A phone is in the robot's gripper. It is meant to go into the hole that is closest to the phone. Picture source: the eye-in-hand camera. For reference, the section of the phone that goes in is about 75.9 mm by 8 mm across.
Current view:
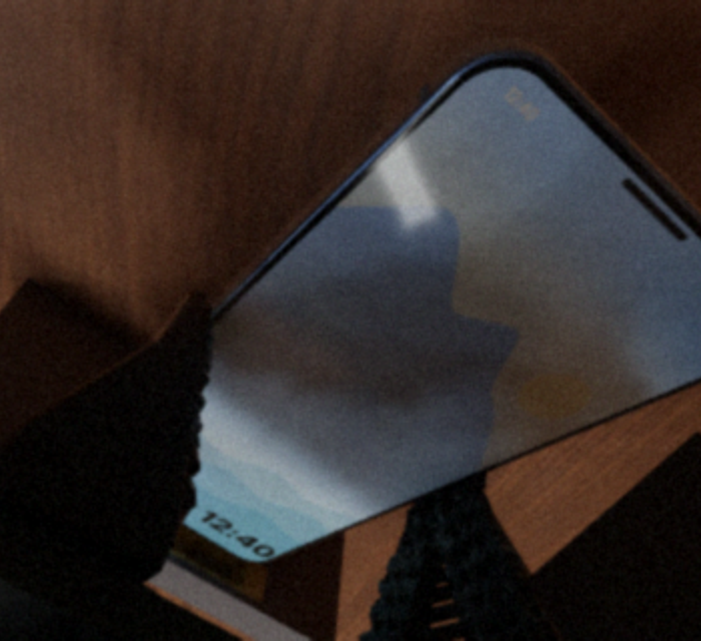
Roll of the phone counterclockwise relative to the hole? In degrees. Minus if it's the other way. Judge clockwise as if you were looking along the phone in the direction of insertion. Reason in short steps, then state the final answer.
Across its leading end, its midline runs from (84, 454) to (246, 552)
Matched to the hole, that would run from (83, 456) to (247, 551)
So it's rolled about 1° clockwise
So: -1

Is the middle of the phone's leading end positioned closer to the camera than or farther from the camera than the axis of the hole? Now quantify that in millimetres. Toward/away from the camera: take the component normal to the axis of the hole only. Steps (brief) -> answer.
Leading end at (168, 505), hole at (154, 523)
Gap along the axis ≈ 7.3 mm
Pushed straight in, it lands at (158, 512)
Its miss has a component of 8.4 px farther from the camera
Scale that way ≈ 2.57 px/mm
Offset = 8.4 / 2.57 = 3.3 mm
So: 3.3 mm farther

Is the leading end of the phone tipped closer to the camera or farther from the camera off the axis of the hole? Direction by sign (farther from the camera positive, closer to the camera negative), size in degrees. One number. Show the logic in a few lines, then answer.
If it were straight, the phone would be seen about 34° from end-on
It's seen about 34° from end-on
Its back end leans 34 - 34 = 0°
So: 0

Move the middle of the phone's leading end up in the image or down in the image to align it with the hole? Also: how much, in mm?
2.5 mm down

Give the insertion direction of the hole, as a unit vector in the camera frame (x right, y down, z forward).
[-0.56, 0.52, 0.64]

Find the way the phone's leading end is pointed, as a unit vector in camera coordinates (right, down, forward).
[-0.56, 0.53, 0.64]

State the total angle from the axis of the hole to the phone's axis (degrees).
0
